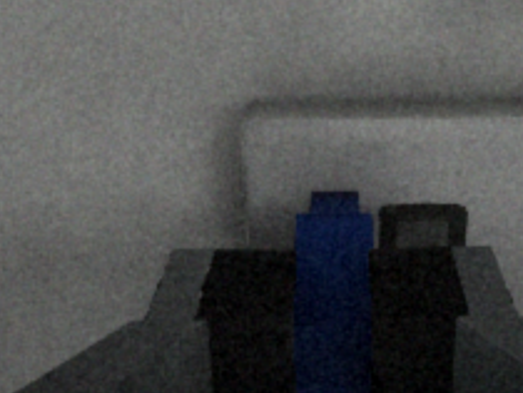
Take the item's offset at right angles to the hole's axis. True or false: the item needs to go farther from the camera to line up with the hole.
True
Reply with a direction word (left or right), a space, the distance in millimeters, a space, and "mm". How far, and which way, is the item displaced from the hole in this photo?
left 12.3 mm
